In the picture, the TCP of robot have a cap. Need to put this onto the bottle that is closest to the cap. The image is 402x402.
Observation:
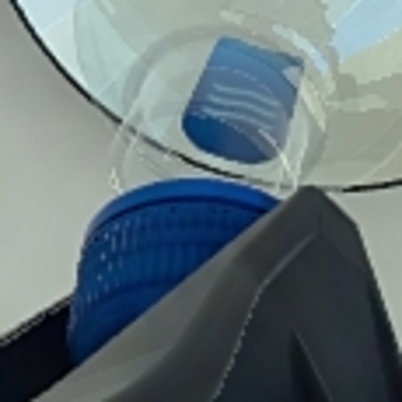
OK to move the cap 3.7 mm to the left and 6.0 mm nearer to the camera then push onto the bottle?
No. Swing the cap's back end 12 degrees to the left and 8 degrees nearer to the camera, pivoting on its leading end. Then make that move, and push it straight on.
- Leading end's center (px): (201, 256)
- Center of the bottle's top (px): (198, 183)
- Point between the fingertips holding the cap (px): (221, 248)
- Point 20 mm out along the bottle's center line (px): (160, 282)
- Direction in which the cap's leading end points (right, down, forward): [0.02, -0.68, 0.73]
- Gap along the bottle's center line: 7.2 mm
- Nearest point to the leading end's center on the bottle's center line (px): (186, 215)
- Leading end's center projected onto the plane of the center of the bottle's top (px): (212, 222)
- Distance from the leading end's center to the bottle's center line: 7.0 mm
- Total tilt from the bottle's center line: 15 degrees
